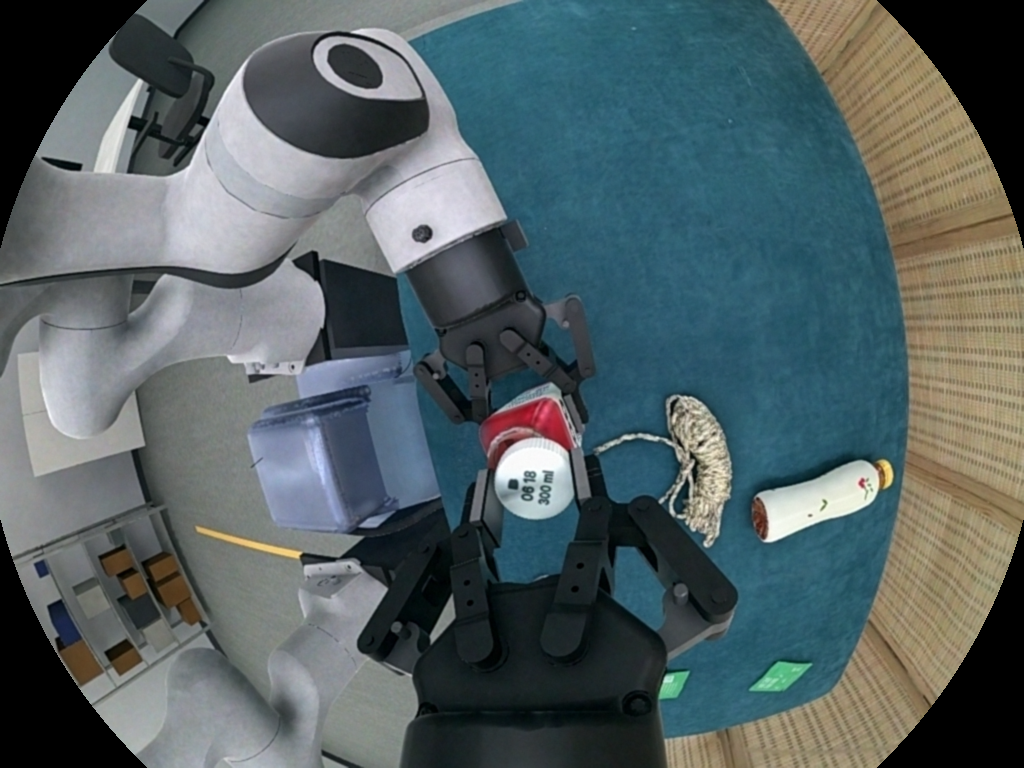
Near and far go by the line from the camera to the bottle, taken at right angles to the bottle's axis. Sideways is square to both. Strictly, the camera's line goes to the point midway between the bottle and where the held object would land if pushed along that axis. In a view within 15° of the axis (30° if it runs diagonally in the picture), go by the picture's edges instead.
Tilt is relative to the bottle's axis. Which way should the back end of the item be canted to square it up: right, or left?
It should be canted left.
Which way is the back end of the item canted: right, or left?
It's canted right.
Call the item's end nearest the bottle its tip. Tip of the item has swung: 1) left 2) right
1
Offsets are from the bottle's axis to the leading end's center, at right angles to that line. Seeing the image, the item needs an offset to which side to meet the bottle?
The left
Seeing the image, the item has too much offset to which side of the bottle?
The right
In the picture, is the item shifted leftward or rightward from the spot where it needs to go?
It's shifted rightward.
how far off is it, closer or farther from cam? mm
closer, 10.6 mm
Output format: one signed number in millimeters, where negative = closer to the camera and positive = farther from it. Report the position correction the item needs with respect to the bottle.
10.6
